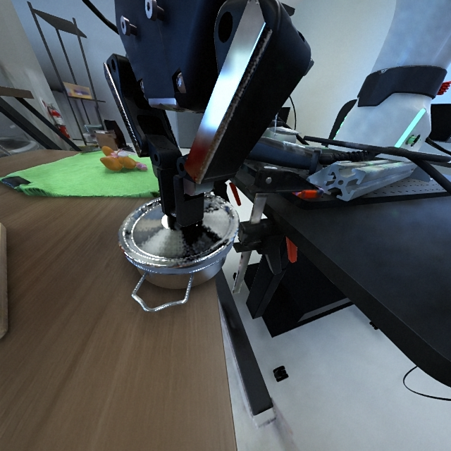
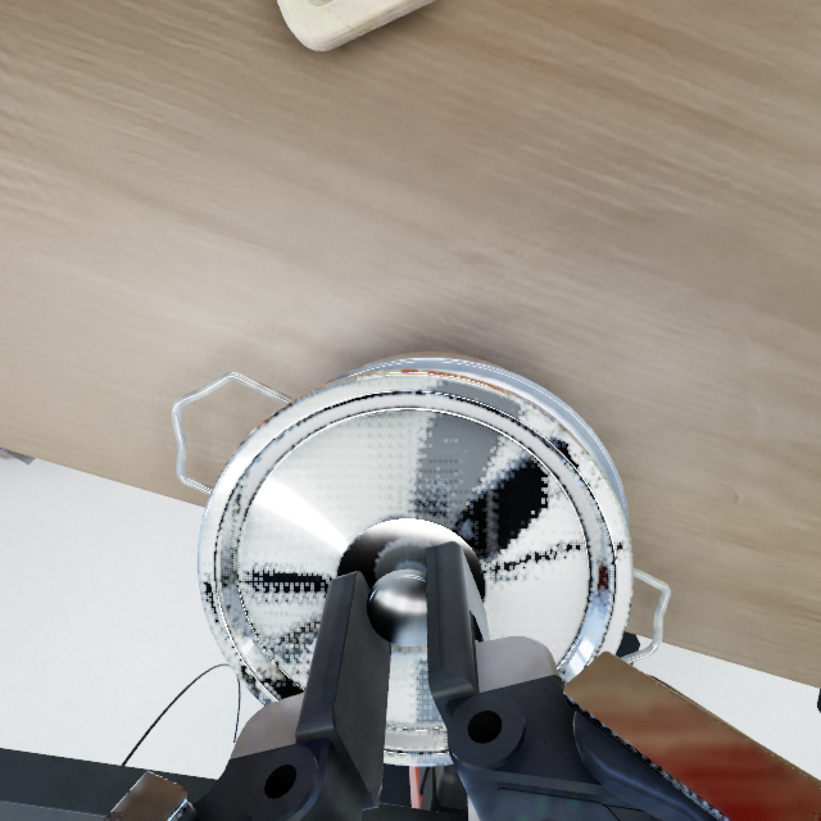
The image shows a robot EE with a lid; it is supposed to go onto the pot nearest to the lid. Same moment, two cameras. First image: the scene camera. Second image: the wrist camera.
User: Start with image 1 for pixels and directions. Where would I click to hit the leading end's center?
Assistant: (183, 221)
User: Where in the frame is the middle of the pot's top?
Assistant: (183, 229)
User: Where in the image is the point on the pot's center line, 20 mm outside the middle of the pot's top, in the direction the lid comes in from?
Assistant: (181, 211)
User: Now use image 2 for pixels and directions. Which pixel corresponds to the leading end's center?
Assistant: (411, 578)
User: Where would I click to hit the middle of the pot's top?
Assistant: (429, 548)
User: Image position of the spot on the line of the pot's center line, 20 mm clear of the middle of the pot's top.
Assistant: (428, 600)
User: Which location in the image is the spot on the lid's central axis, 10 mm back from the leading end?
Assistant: (408, 602)
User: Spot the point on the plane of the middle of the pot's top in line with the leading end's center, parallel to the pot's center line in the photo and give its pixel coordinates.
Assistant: (413, 548)
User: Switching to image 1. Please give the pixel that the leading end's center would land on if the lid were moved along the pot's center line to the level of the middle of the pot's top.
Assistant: (184, 232)
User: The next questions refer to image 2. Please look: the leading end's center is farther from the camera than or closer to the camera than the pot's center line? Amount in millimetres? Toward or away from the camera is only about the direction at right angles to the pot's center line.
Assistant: farther, 0.2 mm
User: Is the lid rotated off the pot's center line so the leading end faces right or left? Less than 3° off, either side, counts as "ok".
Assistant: ok
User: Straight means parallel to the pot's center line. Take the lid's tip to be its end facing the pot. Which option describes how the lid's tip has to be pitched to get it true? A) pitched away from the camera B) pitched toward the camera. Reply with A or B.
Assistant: B
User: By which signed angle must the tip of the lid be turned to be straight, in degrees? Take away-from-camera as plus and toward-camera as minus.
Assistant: -6°
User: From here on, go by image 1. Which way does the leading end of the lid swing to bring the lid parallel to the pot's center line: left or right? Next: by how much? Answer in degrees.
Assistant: left, 6°
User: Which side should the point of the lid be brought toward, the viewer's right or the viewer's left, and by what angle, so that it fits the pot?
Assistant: The viewer's left, 6°
